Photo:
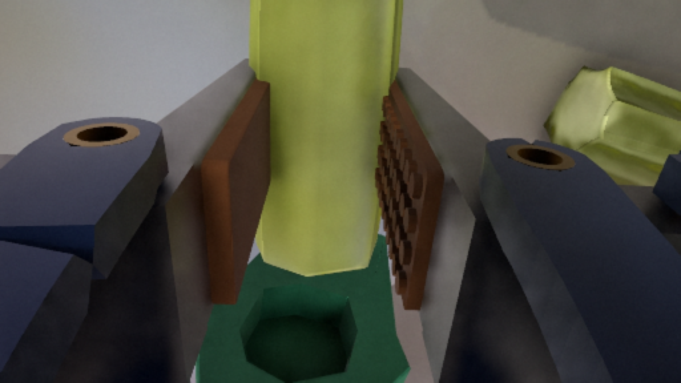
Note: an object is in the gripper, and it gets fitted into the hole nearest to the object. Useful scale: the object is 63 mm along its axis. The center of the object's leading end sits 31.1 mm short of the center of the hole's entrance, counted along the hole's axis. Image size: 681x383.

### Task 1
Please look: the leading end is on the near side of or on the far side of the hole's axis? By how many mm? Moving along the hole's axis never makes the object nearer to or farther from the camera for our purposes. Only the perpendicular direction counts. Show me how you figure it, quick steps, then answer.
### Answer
Leading end at [317, 244], hole at [300, 329]
Gap along the axis ≈ 31.1 mm
Pushed straight in, it lands at [300, 321]
Its miss has a component of 8.0 px to the far side
Scale that way ≈ 2.96 px/mm
Offset = 8.0 / 2.96 = 2.7 mm
Final answer: 2.7 mm to the far side

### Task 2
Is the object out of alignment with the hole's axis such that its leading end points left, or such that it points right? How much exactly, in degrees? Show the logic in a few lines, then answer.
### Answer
Leading end at [317, 244]
50 mm back along its center line: [330, 30]
If it were straight, that would be at [361, 47]
The difference has a component of 35.9 px left
At about 5.26 px/mm, that's 35.9 / 5.26 = 6.8 mm
Its rear end leans asin(6.8 / 50) = 8° that way, so its leading end points right
Final answer: 8 deg right

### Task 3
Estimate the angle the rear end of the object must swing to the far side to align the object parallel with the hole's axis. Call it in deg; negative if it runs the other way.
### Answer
-12

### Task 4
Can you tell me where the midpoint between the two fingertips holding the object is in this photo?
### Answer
[325, 116]

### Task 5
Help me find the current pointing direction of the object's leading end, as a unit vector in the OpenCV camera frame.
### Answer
[-0.07, 0.90, 0.42]
